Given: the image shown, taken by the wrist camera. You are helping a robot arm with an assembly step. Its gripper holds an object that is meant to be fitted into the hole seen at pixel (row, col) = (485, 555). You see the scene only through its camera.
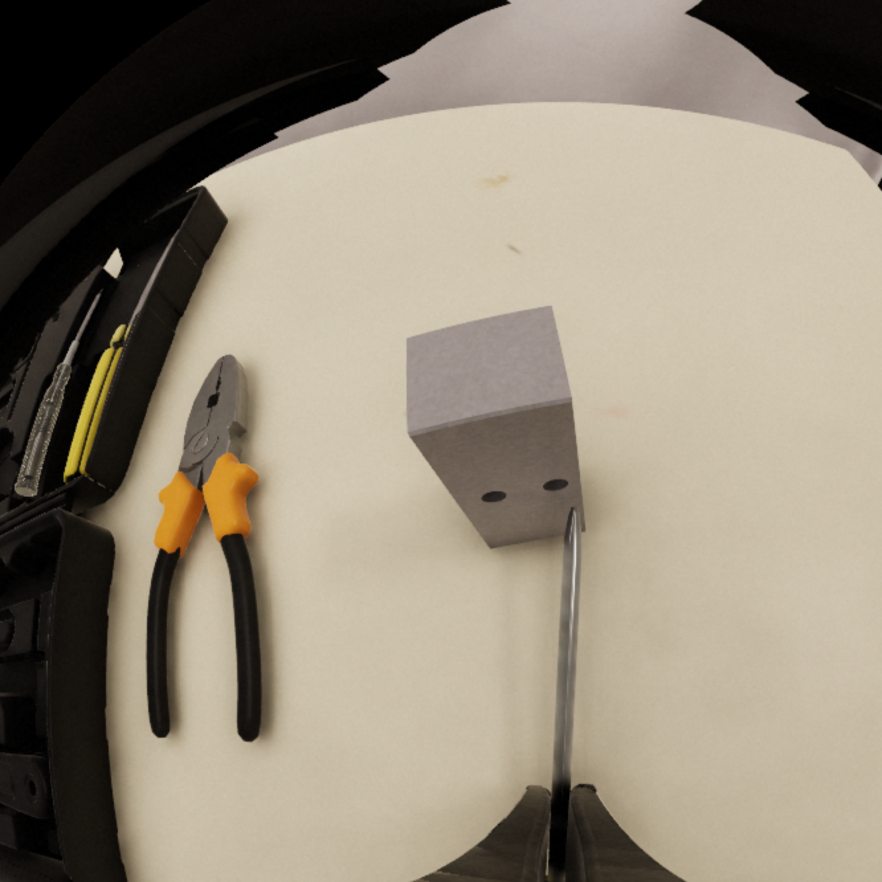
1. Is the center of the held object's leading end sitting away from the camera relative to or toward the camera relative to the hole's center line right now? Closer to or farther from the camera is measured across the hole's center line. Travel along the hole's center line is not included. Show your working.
Leading end at (574, 507), hole at (555, 485)
Gap along the axis ≈ 2.5 mm
Pushed straight in, it lands at (572, 498)
Its miss has a component of 16.3 px away from the camera
Scale that way ≈ 1.73 px/mm
Offset = 16.3 / 1.73 = 9.4 mm
Answer: Away
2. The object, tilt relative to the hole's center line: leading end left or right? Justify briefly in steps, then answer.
Leading end at (574, 507)
50 mm back along its center line: (564, 713)
If it were straight, that would be at (610, 711)
The difference has a component of 45.9 px left
At about 4.3 px/mm, that's 45.9 / 4.3 = 10.7 mm
Its tail end leans asin(10.7 / 50) = 12° that way, so its leading end points right
Answer: Right
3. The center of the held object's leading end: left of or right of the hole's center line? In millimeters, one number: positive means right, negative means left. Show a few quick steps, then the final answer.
Leading end at (574, 507), hole at (555, 485)
Gap along the axis ≈ 2.5 mm
Pushed straight in, it lands at (572, 498)
Its miss has a component of 14.5 px right
Scale that way ≈ 4.18 px/mm
Offset = 14.5 / 4.18 = 3.5 mm
Answer: 3.5
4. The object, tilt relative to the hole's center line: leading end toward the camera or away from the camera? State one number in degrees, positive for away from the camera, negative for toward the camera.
-5
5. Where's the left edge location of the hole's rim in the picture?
(542, 487)
